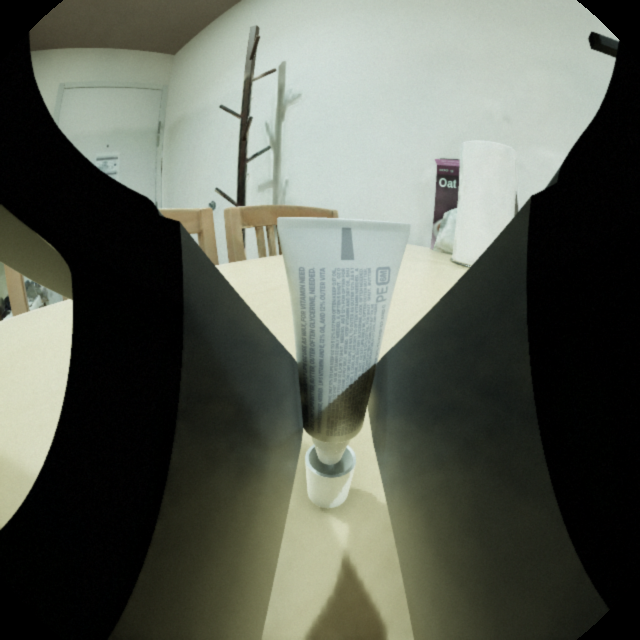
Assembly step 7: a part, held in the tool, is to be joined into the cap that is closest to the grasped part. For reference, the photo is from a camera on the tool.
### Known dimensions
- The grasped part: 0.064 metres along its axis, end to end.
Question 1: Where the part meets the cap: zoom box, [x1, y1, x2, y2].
[250, 360, 390, 500]
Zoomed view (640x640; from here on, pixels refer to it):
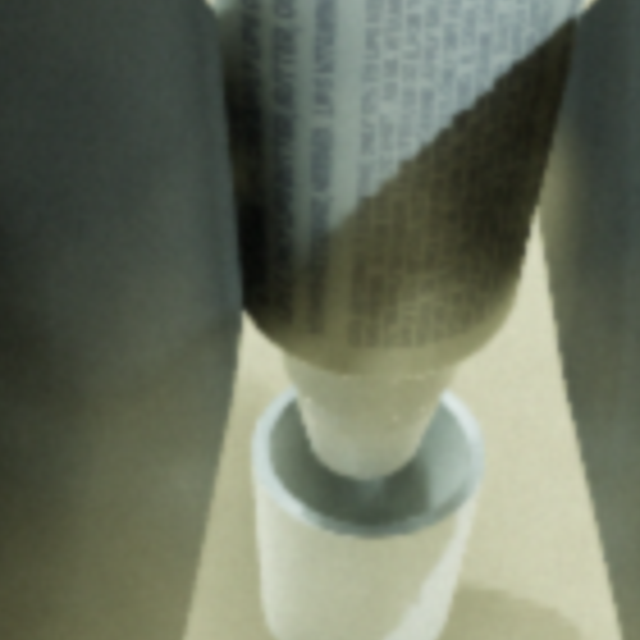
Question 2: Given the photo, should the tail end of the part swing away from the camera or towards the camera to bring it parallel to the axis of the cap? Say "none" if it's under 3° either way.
away
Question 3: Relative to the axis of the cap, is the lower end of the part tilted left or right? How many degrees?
0°
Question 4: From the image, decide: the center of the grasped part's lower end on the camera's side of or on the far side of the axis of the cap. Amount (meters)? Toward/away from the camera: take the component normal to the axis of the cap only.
camera's side, 0.0002 m
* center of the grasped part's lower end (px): (363, 441)
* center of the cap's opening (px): (369, 447)
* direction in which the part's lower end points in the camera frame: [-0.03, 0.90, 0.44]
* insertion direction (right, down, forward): [-0.04, 0.93, 0.37]
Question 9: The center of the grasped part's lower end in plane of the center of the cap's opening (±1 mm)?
yes
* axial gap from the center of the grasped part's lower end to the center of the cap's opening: 0.0009 m
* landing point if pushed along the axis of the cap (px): (362, 449)
